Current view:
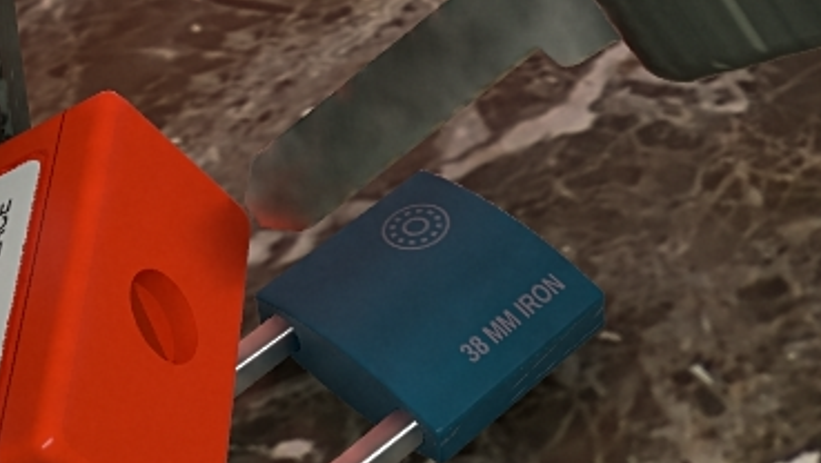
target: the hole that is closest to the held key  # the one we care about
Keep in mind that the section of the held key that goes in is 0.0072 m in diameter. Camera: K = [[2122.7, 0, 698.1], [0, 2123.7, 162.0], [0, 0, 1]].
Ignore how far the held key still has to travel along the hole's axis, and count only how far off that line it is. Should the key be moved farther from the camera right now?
No

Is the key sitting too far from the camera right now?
Yes

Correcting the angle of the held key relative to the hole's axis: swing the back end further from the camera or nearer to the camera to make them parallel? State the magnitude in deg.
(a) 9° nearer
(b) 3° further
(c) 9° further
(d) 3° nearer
b

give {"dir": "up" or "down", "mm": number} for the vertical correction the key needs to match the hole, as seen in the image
{"dir": "down", "mm": 4.3}

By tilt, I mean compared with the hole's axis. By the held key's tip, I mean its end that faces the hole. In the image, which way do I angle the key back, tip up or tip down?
Tip up

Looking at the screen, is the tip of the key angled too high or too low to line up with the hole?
Too low

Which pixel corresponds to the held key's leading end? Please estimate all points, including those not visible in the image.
(257, 212)

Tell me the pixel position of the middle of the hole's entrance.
(164, 316)

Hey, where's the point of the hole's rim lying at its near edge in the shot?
(138, 329)

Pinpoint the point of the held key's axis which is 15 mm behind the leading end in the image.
(387, 108)

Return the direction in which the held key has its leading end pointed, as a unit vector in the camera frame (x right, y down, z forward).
[-0.75, 0.56, 0.35]

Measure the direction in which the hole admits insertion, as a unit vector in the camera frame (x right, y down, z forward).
[-0.87, 0.40, 0.30]

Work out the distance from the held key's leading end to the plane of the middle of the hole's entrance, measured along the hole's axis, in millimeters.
9.8

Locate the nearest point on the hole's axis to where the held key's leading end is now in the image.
(261, 270)

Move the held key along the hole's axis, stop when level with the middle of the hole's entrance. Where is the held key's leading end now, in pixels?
(162, 258)

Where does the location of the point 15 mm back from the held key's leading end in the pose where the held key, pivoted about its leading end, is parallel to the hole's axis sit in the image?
(410, 138)
